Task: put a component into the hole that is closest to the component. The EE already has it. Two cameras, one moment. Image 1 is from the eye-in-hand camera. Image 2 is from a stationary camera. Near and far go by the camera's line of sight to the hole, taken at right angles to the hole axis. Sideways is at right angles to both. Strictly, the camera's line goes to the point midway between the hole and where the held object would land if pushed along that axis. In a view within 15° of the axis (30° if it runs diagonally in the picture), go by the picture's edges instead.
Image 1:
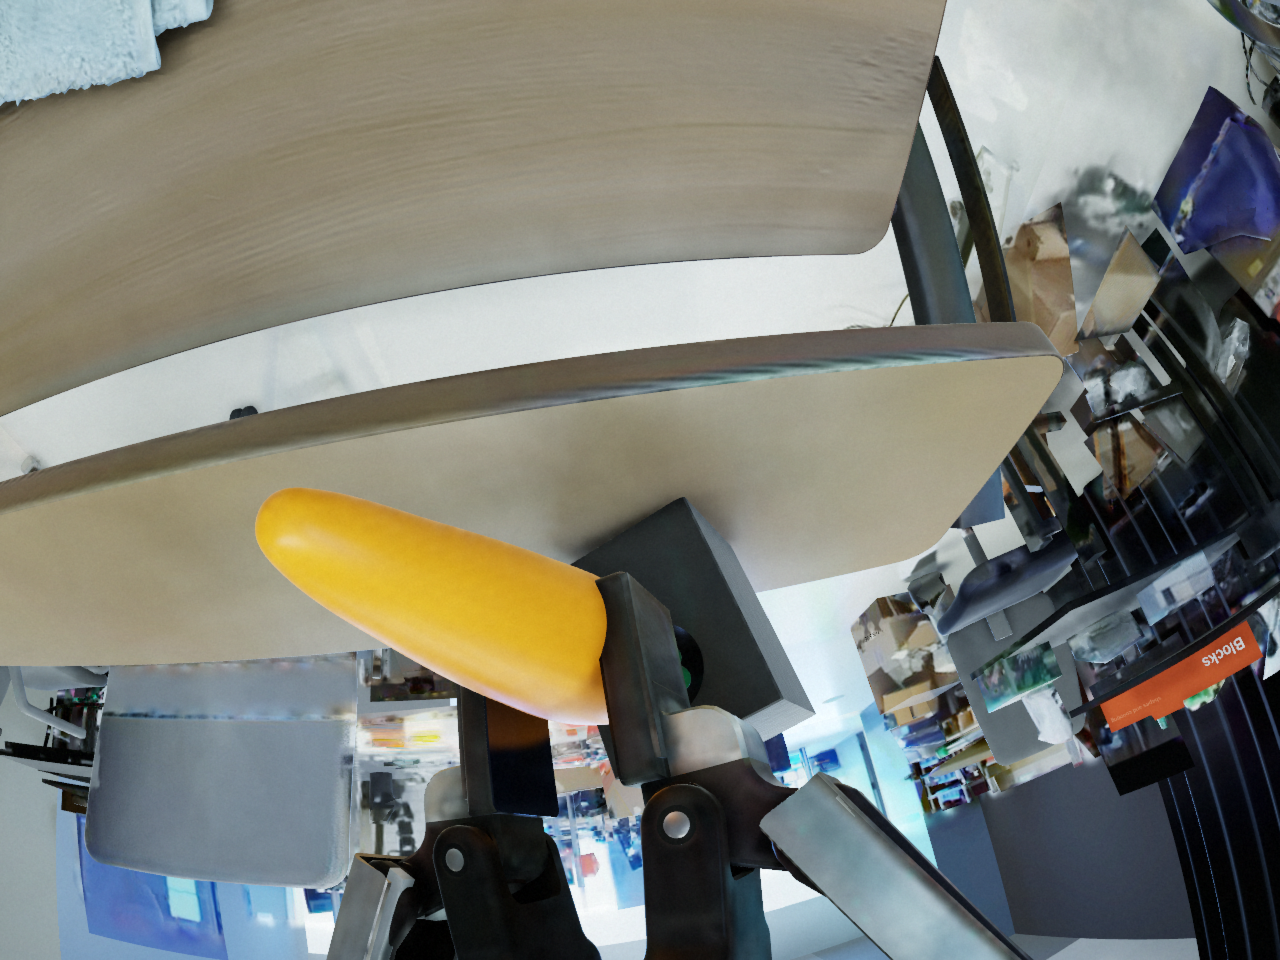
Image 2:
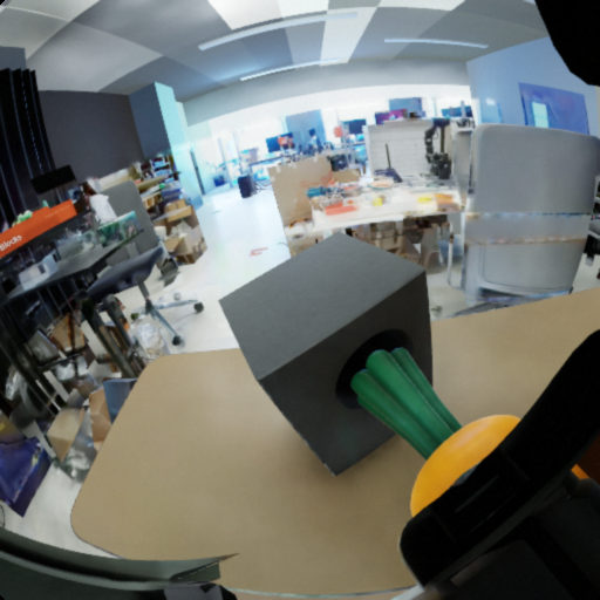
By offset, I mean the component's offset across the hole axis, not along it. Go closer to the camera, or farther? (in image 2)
Farther.

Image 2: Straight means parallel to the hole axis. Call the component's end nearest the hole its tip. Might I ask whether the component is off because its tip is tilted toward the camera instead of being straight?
No

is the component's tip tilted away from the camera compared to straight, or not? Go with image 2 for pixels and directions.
yes

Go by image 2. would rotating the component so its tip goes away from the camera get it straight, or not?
no
